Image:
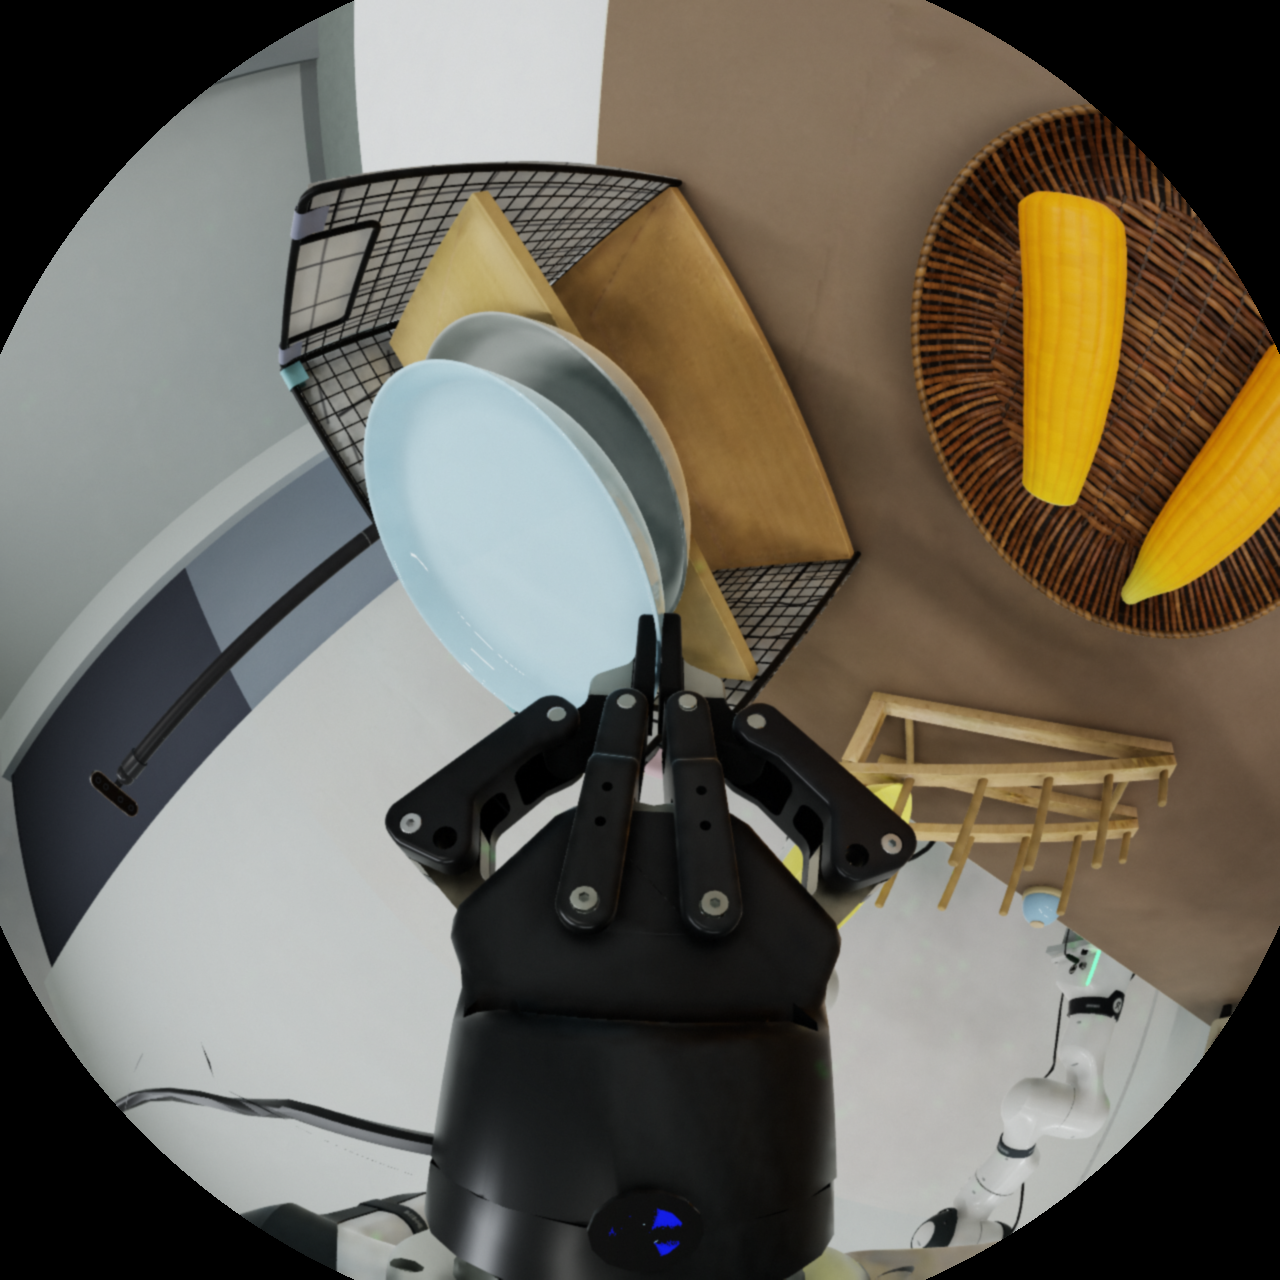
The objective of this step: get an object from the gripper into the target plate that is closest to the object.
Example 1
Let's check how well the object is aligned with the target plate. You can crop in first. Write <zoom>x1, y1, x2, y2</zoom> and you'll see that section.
<zoom>320, 250, 910, 840</zoom>
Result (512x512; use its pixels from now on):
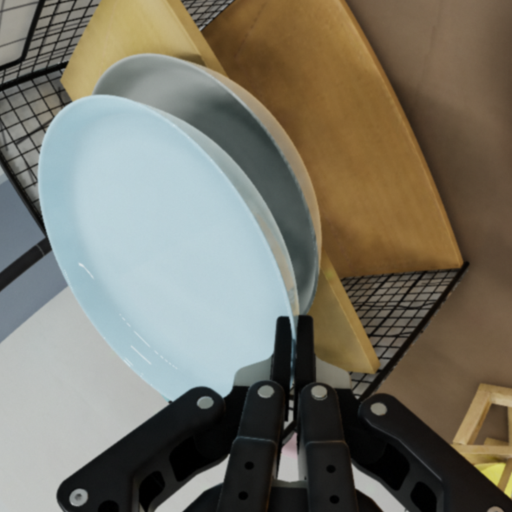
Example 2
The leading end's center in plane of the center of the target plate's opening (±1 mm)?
No
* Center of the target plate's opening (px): (180, 211)
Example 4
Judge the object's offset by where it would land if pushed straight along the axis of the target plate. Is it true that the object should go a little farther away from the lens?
Yes
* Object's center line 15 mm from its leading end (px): (147, 274)
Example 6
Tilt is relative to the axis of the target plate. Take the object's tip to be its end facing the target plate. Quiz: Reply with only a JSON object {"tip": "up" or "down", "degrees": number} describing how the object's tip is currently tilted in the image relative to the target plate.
{"tip": "down", "degrees": 4}
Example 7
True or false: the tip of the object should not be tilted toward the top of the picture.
False
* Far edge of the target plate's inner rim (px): (134, 250)
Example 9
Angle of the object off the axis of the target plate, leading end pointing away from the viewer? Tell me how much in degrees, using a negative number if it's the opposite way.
7
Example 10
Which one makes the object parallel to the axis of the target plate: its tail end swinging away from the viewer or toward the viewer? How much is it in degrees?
7° away
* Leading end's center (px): (168, 260)
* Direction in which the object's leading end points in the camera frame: [0.56, -0.57, 0.60]
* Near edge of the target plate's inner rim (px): (272, 142)
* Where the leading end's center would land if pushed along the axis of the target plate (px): (205, 232)
